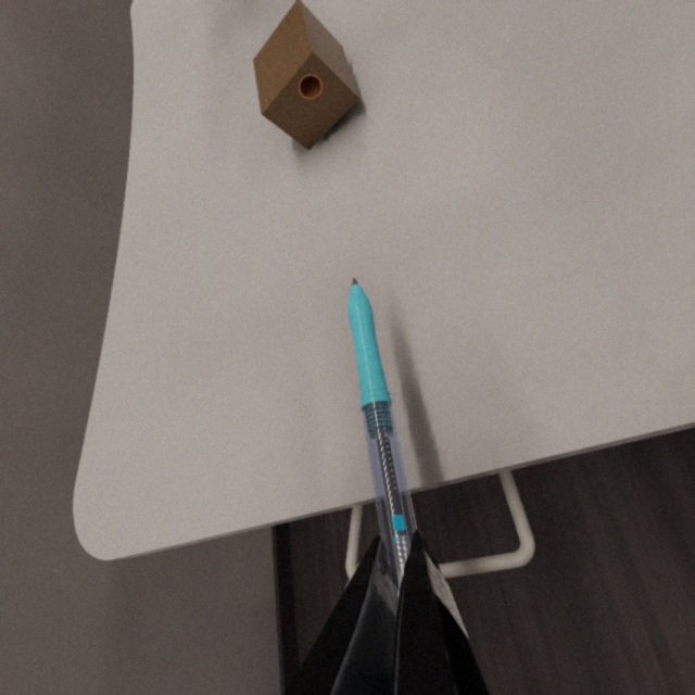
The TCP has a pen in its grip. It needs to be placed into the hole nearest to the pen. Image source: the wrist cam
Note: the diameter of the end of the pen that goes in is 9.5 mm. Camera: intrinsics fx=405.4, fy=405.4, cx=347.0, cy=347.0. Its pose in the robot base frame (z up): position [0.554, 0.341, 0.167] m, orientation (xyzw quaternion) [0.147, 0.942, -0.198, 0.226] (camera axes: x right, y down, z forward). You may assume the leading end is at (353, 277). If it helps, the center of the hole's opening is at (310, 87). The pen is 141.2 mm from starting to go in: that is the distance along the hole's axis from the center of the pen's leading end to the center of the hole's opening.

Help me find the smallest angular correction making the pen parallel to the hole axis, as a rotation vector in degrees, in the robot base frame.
[-5, 0, 1]
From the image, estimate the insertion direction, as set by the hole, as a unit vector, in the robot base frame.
[0.00, -1.00, 0.00]
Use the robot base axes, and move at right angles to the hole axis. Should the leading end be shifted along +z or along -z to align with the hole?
-z
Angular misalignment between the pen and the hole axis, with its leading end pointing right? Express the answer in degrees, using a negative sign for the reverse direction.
3
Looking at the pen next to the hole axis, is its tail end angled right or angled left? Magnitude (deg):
3° left
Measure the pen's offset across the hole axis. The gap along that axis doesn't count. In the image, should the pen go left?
No
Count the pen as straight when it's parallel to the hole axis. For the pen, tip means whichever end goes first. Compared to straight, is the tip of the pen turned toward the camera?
No
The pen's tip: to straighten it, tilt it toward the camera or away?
Toward, by 4°.
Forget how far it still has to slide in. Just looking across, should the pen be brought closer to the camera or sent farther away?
farther away
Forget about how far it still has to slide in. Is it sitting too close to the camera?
Yes
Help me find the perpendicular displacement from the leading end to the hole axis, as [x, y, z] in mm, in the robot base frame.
[1.7, 0.0, -9.0]
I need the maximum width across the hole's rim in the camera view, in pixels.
22
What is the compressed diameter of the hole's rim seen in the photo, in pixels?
21
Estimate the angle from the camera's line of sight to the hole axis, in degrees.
31
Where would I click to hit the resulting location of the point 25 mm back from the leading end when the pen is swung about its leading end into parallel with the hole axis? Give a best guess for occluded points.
(367, 332)
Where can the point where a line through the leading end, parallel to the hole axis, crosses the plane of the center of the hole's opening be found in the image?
(303, 71)
